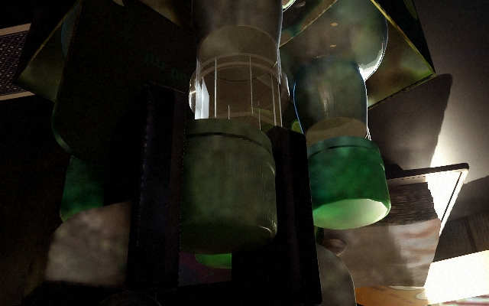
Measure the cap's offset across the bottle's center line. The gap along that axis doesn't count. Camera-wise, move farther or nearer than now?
Farther
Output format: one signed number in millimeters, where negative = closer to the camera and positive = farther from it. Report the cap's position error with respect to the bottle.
-4
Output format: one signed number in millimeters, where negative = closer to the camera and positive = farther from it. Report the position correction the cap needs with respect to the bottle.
4
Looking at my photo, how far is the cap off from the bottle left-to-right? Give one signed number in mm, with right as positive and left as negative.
-6 mm
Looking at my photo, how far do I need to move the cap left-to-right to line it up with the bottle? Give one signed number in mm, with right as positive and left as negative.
+6 mm
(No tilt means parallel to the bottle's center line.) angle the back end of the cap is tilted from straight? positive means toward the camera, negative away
-4°
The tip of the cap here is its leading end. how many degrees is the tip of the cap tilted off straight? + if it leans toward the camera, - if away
+4°
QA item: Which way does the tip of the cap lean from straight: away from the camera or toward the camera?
The tip leans 4° toward the camera.
